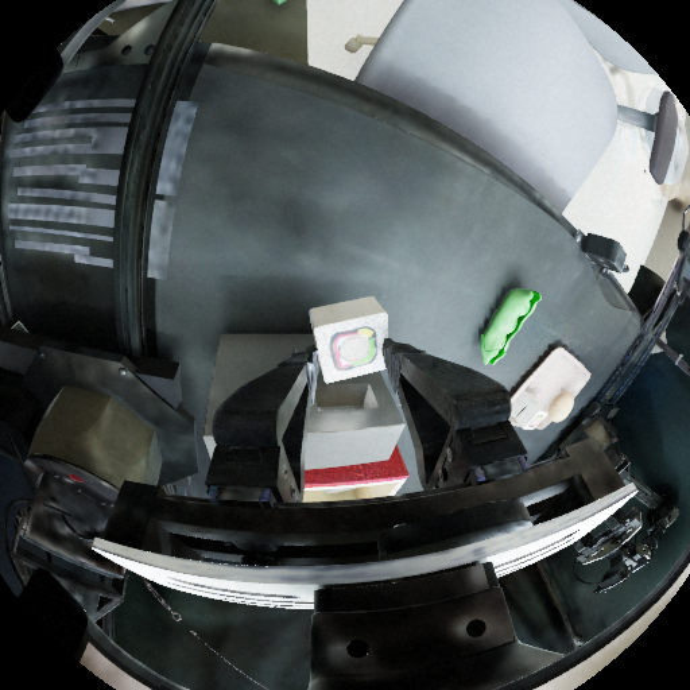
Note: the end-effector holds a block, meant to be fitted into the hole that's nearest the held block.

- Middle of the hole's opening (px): (345, 396)
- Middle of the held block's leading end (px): (352, 365)
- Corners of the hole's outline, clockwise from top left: (312, 385), (368, 382), (379, 407), (318, 412)
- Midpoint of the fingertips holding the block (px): (348, 347)
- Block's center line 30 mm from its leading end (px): (348, 320)
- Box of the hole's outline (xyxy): [312, 382, 379, 412]
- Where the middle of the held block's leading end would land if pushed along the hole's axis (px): (345, 396)
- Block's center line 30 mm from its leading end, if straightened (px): (362, 320)
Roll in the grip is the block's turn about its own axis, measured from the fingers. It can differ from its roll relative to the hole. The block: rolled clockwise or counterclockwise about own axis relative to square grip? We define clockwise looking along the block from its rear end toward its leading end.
Counterclockwise
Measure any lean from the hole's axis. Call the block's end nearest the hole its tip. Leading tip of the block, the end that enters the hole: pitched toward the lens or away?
Away
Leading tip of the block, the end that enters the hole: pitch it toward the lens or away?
Toward the lens
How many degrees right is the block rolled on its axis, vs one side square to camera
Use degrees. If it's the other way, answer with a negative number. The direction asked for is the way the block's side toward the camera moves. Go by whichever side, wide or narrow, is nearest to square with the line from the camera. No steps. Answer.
11
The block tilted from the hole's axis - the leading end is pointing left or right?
Right
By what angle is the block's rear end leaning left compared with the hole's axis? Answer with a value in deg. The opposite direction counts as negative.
14
